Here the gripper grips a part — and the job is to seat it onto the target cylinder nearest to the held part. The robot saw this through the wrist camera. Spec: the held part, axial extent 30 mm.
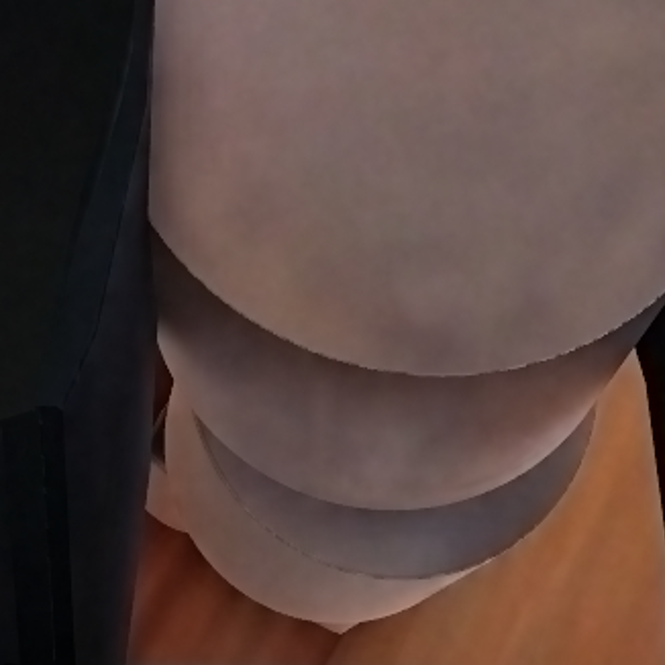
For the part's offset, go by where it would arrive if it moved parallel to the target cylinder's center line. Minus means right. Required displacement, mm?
-4.0 mm
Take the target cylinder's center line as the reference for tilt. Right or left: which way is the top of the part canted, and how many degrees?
Left, 6 degrees
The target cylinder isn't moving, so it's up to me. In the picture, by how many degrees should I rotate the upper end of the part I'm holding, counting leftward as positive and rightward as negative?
-6°
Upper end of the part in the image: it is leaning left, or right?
left
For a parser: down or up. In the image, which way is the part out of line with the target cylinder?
up
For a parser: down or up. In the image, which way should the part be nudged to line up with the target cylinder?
down
